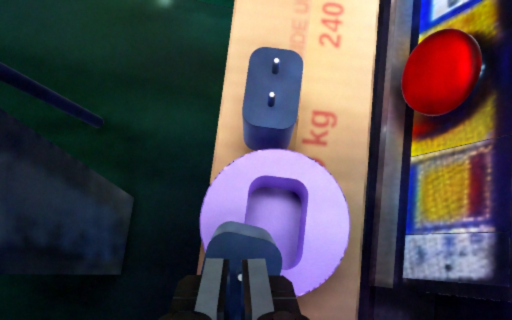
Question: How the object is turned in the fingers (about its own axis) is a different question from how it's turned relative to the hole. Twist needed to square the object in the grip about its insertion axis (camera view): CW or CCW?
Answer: CCW

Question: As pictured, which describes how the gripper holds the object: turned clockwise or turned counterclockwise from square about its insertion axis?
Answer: It's held turned clockwise from square.

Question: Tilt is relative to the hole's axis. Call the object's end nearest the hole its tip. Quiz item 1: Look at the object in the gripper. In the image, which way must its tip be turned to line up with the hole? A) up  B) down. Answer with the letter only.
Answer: B

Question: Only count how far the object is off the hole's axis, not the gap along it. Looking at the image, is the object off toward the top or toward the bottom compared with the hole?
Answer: It's off toward the bottom of the image.

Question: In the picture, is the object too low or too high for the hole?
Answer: It's too low in the picture.

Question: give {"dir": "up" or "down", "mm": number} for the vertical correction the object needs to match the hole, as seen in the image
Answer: {"dir": "up", "mm": 19.4}

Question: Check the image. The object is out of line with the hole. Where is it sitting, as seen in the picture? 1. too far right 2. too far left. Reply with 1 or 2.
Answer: 2

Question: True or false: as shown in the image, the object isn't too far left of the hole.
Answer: False

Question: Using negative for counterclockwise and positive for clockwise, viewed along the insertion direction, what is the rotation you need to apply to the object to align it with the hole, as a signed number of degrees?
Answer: -5.8°

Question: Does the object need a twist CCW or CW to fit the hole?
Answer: It needs a 5.8° twist CCW.

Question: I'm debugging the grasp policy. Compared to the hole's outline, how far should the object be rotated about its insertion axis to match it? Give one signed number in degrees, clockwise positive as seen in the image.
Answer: -5.8°
